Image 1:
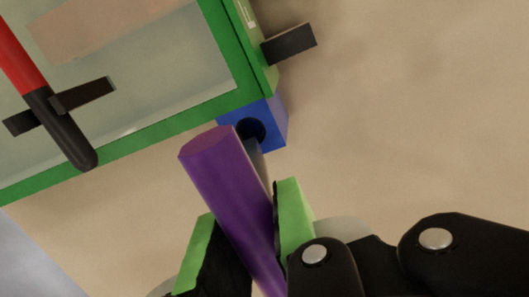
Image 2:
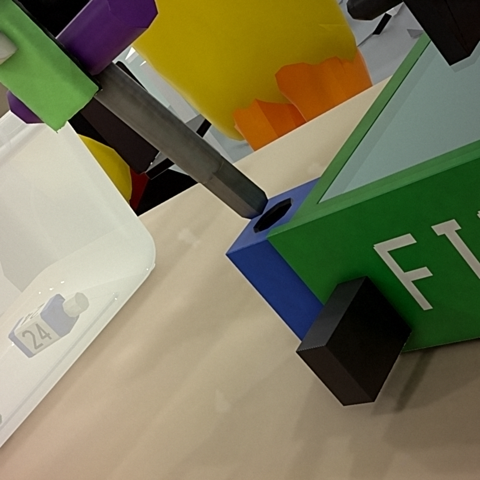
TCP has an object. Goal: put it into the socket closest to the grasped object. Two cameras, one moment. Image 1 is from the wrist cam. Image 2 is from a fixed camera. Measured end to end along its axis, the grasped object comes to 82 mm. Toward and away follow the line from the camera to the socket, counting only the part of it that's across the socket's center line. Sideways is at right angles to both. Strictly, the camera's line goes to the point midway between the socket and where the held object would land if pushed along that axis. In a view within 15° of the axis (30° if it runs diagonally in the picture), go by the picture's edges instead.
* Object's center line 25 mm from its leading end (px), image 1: (253, 165)
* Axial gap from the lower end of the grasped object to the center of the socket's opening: 2.5 mm
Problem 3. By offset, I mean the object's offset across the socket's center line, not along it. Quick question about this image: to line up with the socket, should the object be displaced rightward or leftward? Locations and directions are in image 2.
It should be displaced rightward.
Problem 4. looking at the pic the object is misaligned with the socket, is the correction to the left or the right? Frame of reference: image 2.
to the right
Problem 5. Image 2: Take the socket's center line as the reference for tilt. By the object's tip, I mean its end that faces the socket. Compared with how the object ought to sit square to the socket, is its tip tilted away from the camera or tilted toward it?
Away from the camera
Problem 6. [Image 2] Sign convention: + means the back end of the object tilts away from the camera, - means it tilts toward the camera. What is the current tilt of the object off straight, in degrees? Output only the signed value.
-4
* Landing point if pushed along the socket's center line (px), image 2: (265, 216)
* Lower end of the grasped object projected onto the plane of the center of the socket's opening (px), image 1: (251, 142)
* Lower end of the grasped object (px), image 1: (251, 143)
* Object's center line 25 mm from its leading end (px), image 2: (201, 161)
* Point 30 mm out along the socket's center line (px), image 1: (240, 157)
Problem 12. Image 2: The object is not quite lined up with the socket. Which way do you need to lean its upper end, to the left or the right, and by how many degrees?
To the right, 9°
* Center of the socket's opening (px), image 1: (250, 131)
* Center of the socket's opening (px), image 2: (273, 215)
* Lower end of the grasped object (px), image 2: (260, 210)
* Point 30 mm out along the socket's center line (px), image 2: (212, 142)
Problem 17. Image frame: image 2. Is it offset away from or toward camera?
Away
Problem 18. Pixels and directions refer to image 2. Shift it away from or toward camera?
Toward
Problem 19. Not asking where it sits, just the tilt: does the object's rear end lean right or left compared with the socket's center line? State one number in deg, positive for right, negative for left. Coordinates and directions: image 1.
9
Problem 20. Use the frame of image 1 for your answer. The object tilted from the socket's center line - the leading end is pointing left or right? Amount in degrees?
9° left
